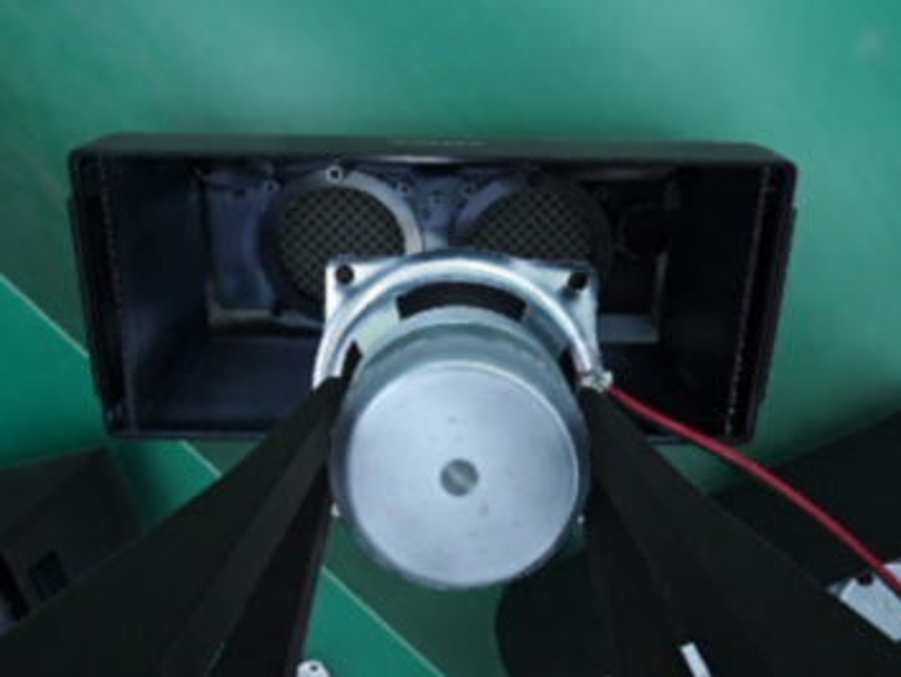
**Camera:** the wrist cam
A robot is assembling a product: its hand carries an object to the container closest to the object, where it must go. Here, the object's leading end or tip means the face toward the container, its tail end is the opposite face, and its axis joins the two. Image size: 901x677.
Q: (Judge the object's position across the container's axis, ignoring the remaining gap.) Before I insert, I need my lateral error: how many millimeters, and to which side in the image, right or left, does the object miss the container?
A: 6.7 mm, right

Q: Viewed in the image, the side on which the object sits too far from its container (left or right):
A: Right

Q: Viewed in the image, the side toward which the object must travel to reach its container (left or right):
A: Left

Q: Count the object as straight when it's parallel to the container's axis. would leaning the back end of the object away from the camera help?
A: yes
